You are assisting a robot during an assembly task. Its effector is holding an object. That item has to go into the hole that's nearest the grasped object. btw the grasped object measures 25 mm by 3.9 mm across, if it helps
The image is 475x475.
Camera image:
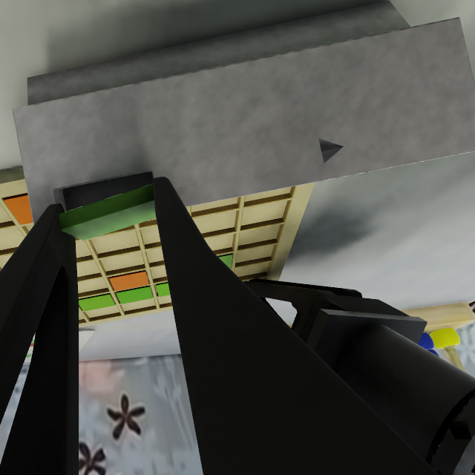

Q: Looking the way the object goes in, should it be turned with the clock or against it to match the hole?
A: With it
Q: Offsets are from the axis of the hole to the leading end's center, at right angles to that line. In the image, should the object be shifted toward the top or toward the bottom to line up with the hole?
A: Toward the top
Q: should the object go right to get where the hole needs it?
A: no
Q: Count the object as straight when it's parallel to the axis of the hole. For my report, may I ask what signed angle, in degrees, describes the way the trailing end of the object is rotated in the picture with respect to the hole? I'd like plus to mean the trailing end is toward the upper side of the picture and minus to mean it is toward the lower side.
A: +12°
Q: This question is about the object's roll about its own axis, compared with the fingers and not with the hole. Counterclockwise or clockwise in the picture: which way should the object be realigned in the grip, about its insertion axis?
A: clockwise
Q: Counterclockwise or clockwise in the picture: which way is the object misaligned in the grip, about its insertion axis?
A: counterclockwise
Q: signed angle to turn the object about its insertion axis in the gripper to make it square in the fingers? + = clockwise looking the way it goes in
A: +9°
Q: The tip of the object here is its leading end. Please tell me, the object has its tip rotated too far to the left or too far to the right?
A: Too far to the right.
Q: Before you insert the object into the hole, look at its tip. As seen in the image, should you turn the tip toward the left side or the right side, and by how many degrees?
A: The left side, 5 degrees
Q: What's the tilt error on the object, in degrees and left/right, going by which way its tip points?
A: 5° right
